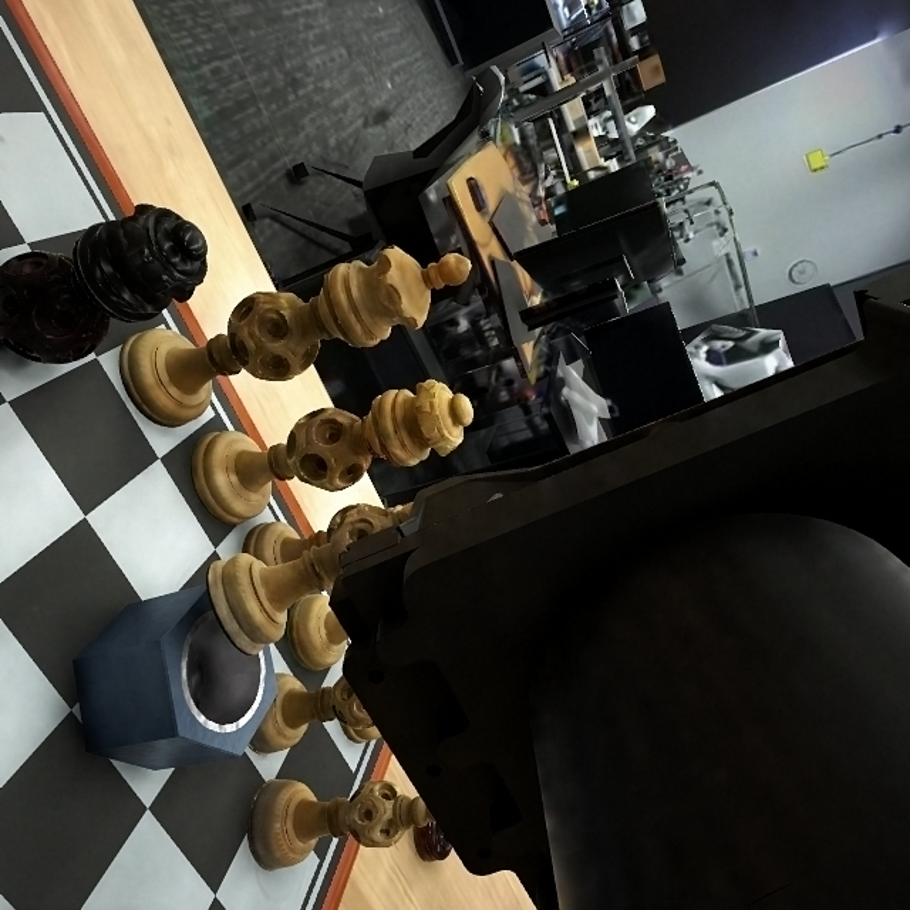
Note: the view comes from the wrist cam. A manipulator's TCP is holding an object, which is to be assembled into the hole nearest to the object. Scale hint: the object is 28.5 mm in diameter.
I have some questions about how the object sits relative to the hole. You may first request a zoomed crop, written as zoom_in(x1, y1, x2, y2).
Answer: zoom_in(60, 450, 400, 790)
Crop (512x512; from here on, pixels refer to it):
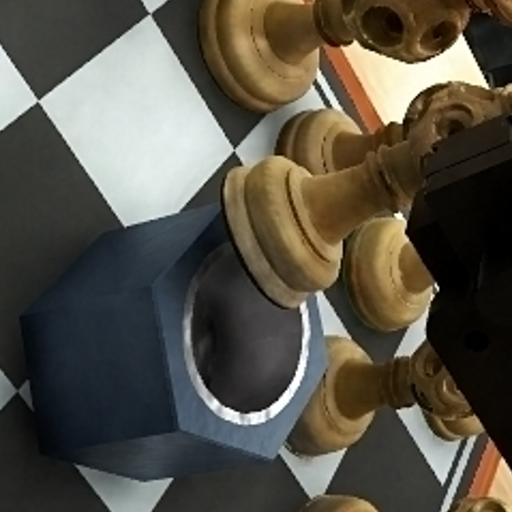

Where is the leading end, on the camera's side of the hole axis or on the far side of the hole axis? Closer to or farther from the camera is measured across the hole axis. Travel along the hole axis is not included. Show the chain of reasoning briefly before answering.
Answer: Leading end at (261, 239), hole at (250, 328)
Gap along the axis ≈ 12.2 mm
Pushed straight in, it lands at (210, 251)
Its miss has a component of 28.1 px towards the camera
Scale that way ≈ 3.74 px/mm
Offset = 28.1 / 3.74 = 7.5 mm
Answer: camera's side

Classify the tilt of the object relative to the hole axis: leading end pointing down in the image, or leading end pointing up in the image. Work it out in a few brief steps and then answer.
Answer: Leading end at (261, 239)
30 mm back along its center line: (407, 168)
If it were straight, that would be at (396, 206)
The difference has a component of 37.7 px up in the image
At about 5.56 px/mm, that's 37.7 / 5.56 = 6.8 mm
Its rear end leans asin(6.8 / 30) = 13° that way, so its leading end points down in the image
Answer: down

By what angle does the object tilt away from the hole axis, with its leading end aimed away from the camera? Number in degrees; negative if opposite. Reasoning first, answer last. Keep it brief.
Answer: If it were straight, the object would be seen about 50° from end-on
It's seen about 70° from end-on
Its rear end leans 70 - 50 = 20° away from the camera, so its leading end points towards the camera
Answer: -20
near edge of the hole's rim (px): (190, 345)
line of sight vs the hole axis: 49°
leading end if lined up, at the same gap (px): (301, 318)
